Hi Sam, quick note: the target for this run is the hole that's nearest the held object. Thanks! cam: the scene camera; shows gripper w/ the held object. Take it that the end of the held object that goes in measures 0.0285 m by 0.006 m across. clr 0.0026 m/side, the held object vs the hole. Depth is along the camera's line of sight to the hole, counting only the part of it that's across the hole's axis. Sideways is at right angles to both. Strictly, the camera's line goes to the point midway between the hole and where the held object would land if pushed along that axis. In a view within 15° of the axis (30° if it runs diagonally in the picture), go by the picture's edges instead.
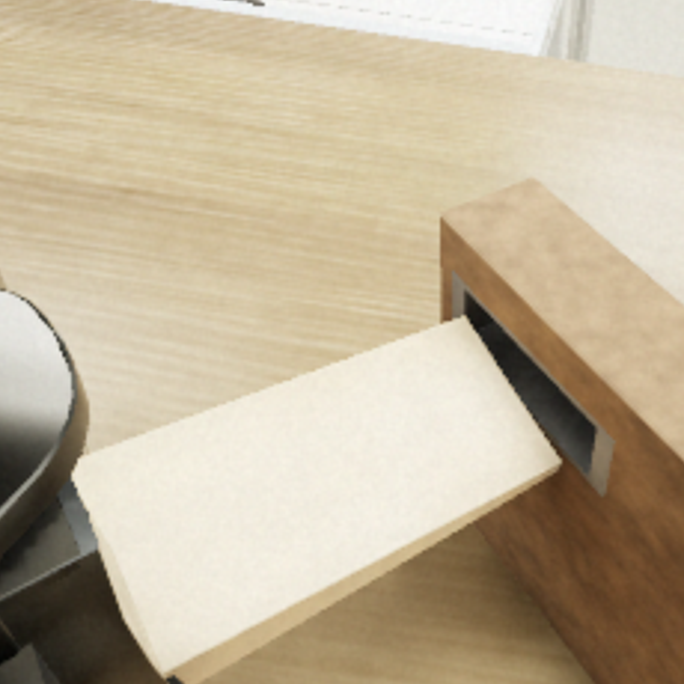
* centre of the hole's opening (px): (524, 378)
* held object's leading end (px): (512, 389)
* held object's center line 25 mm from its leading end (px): (368, 459)
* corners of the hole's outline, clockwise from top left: (464, 288), (597, 428), (589, 476), (463, 336)
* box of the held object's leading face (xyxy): [464, 312, 564, 471]
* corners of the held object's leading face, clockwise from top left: (469, 312), (564, 461), (557, 471), (464, 325)

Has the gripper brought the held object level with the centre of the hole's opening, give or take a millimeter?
yes
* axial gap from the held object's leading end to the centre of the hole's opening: 0.6 mm
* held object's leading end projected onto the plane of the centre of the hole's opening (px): (515, 388)
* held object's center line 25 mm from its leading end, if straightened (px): (369, 466)

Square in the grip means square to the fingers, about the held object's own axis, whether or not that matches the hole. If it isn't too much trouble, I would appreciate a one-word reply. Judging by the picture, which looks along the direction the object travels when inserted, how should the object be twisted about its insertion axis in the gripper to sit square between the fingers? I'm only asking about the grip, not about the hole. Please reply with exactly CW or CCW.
CCW

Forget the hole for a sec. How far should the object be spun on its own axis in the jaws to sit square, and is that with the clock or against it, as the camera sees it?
16.0 degrees against the clock

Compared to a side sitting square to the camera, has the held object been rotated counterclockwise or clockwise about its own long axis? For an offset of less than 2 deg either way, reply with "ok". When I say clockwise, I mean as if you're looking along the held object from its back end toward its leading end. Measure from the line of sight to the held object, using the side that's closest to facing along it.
counterclockwise

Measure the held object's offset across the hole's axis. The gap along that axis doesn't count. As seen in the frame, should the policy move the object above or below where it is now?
Above

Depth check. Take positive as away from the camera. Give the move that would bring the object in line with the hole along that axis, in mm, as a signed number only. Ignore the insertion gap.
-4.8

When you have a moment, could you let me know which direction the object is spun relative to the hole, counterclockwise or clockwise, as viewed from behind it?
Clockwise

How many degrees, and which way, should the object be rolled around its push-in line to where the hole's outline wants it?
16.4° counterclockwise.
